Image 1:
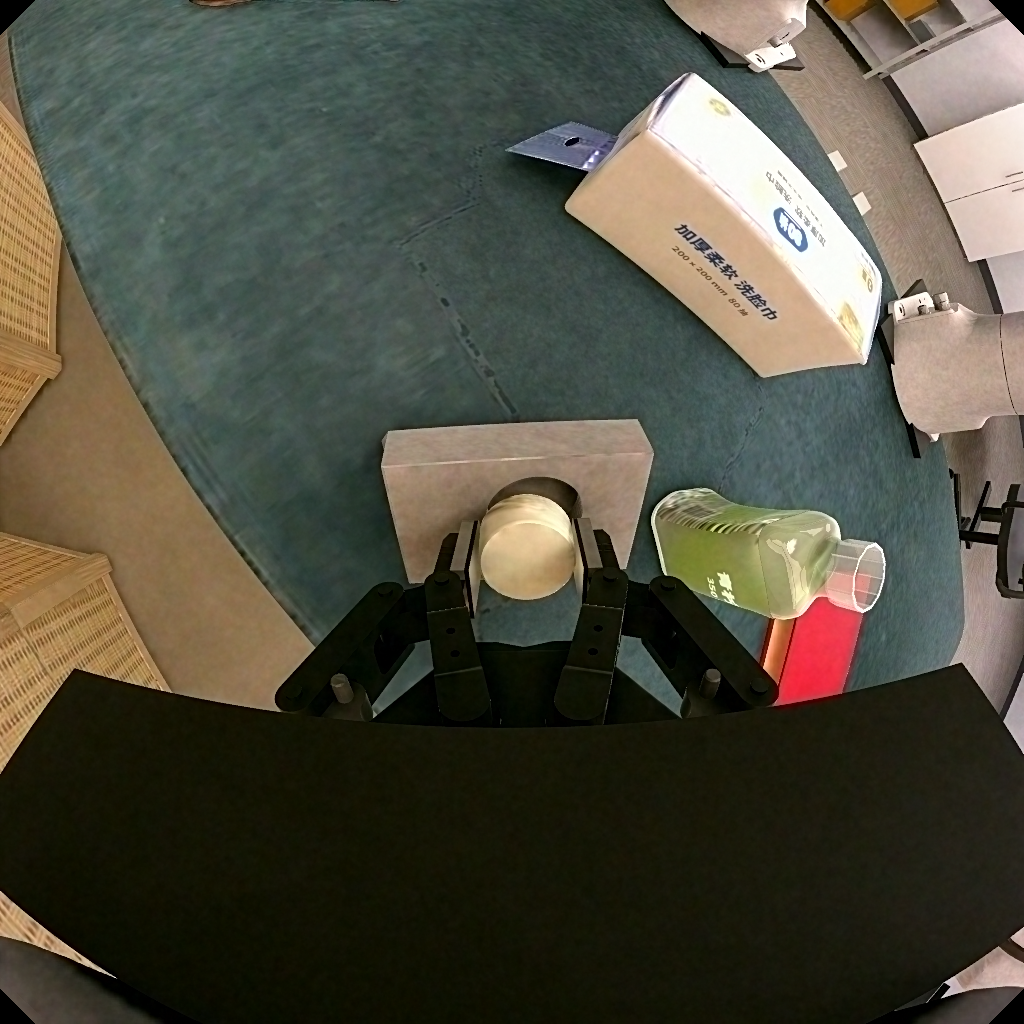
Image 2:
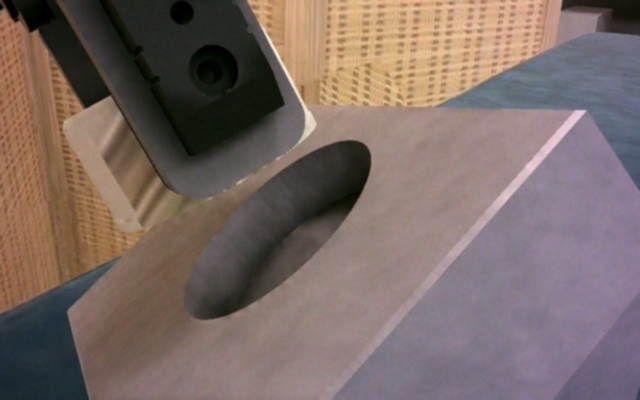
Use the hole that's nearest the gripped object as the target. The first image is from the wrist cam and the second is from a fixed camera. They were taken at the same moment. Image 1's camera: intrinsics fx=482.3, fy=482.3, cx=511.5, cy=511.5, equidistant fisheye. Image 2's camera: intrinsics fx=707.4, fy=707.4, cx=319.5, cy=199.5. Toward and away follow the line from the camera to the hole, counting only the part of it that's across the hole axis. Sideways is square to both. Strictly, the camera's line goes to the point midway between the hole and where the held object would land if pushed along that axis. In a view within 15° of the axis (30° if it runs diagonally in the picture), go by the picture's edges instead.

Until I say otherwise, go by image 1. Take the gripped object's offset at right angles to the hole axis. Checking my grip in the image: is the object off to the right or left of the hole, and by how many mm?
Left, 5.2 mm
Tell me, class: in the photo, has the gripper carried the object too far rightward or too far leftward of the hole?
It has carried it too far leftward.
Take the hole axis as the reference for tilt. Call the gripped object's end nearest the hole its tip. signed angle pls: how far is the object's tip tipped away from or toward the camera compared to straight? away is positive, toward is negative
+15°
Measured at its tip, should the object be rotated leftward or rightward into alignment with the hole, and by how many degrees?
Leftward, 2°
